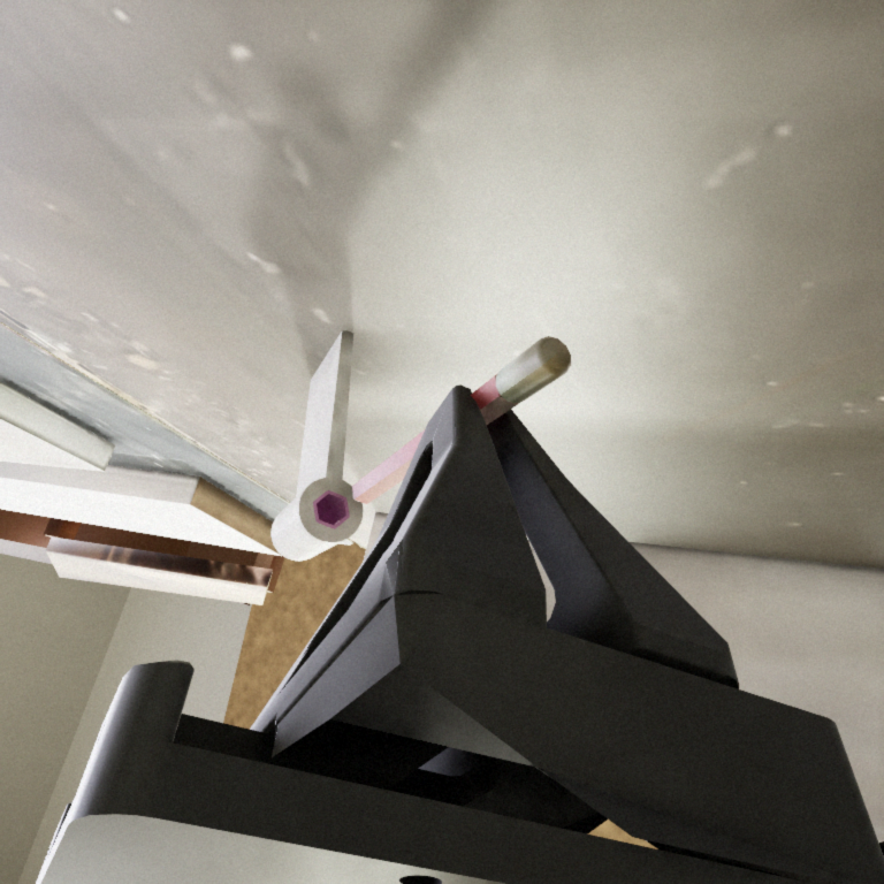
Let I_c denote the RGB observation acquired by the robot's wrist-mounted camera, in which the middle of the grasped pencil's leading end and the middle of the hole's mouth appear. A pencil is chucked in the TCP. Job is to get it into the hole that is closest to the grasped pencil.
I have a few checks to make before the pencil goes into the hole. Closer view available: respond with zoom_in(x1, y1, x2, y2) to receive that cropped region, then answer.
zoom_in(290, 440, 420, 570)
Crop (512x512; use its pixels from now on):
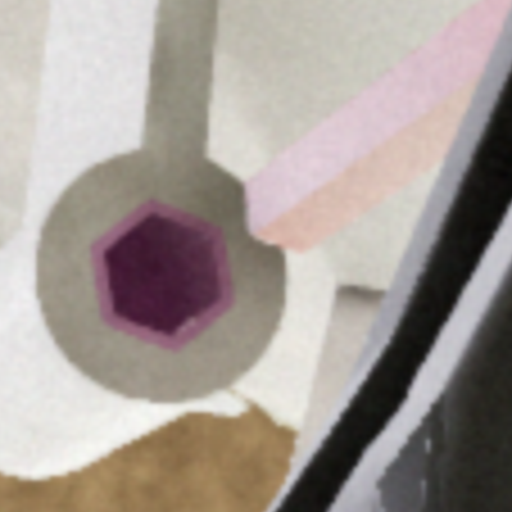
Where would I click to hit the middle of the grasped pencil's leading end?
(253, 230)
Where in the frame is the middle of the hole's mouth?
(163, 274)
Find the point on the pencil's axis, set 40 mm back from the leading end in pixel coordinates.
(426, 106)
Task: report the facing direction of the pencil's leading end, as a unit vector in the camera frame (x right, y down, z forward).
[-0.41, 0.29, 0.87]
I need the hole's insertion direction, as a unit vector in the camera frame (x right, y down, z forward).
[-0.38, 0.26, 0.89]
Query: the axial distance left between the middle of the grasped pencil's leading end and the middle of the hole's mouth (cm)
0.09 cm
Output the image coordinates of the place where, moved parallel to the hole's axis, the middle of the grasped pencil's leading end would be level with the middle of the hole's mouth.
(250, 232)
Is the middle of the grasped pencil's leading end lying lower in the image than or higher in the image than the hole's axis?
Higher
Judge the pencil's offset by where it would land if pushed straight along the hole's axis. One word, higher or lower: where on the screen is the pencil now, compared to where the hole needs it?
higher
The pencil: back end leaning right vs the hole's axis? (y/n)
Yes
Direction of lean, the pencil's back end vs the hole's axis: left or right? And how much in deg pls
Right, 2.1°
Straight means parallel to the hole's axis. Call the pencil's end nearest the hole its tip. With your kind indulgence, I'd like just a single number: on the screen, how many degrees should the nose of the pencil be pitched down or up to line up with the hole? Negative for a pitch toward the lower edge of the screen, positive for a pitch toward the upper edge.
+1.9°
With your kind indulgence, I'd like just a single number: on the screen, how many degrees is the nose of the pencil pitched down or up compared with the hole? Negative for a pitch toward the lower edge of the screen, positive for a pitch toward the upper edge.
-1.9°
